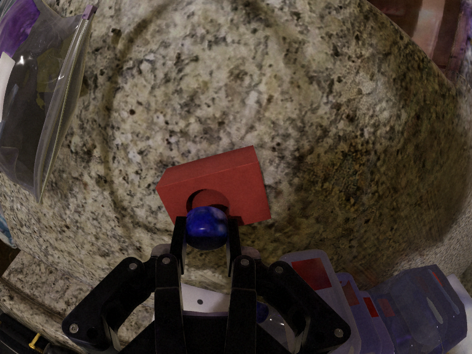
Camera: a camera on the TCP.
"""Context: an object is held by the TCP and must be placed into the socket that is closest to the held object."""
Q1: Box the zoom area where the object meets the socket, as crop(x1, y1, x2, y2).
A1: crop(160, 150, 260, 250)
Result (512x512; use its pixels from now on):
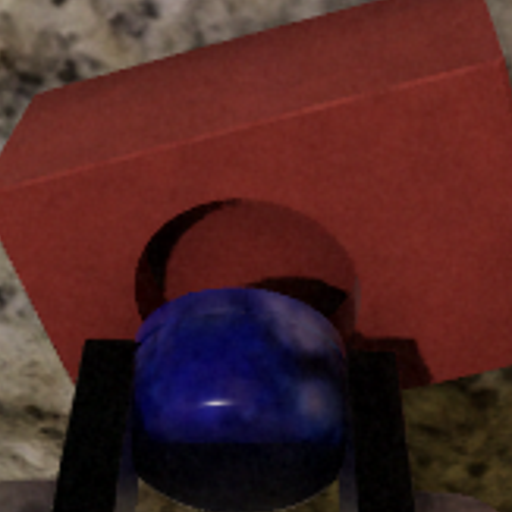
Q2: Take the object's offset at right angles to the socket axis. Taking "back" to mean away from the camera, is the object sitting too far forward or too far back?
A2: too far back
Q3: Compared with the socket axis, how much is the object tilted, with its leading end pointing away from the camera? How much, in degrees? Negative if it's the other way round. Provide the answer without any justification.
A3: -13
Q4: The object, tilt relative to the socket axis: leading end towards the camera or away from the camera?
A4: towards
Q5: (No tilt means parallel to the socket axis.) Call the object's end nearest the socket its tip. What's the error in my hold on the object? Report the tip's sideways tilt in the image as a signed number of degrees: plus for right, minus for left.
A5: -4°
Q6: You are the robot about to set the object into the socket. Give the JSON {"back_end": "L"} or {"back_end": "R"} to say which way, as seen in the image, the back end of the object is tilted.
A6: {"back_end": "R"}
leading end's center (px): (239, 357)
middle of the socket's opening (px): (246, 297)
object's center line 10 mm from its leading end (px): (237, 414)
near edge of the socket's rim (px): (260, 199)
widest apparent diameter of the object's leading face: 213 px
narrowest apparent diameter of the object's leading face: 130 px
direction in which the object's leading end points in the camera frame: [-0.06, -0.65, 0.76]
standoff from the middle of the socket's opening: 10.1 mm
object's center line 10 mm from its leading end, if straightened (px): (233, 402)
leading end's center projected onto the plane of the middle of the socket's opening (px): (244, 316)
